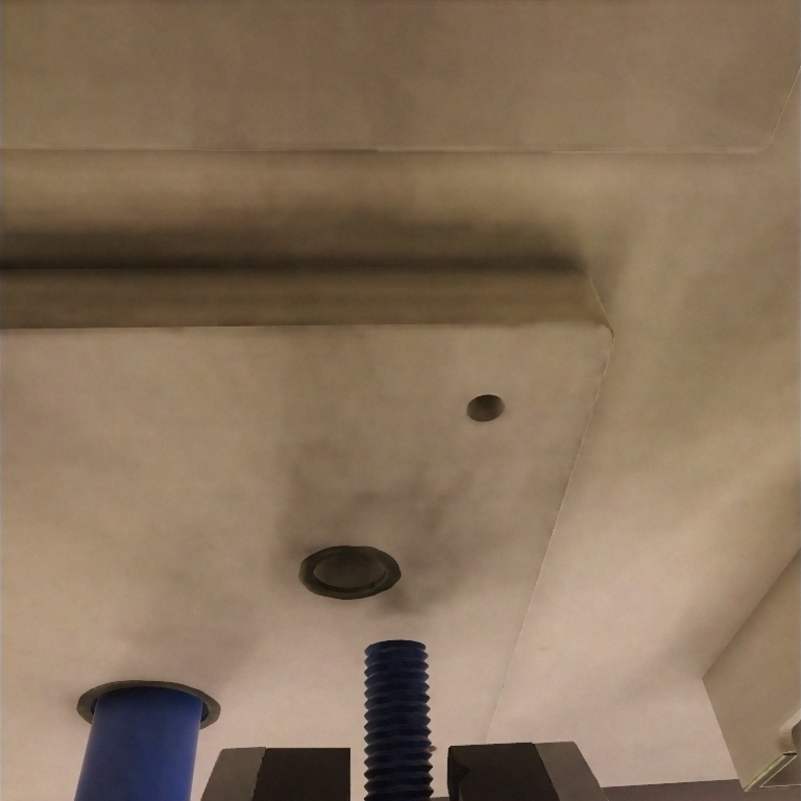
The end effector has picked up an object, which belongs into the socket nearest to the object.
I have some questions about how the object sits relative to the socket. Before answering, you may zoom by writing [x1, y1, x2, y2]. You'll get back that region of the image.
[190, 451, 540, 801]
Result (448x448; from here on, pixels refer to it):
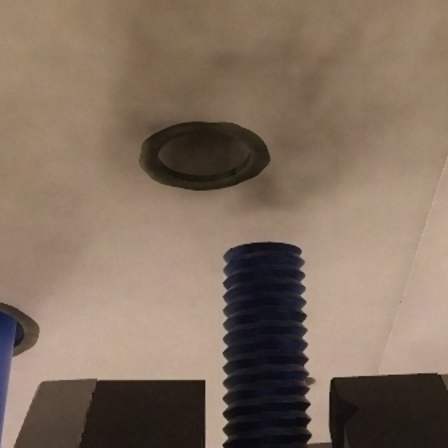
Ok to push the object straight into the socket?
No. Tilt the object's rear end 11° toward the camera, pivoting on its leading end. Move the object 5.5 mm left and 10.2 mm toward the camera. Then push it straight in.
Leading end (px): [263, 253]
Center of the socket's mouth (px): [204, 157]
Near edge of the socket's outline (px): [202, 131]
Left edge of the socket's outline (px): [157, 160]
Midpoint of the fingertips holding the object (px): [266, 443]
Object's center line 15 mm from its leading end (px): [268, 419]
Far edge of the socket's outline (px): [206, 181]
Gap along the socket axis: 5.1 mm
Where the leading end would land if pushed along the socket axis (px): [260, 207]
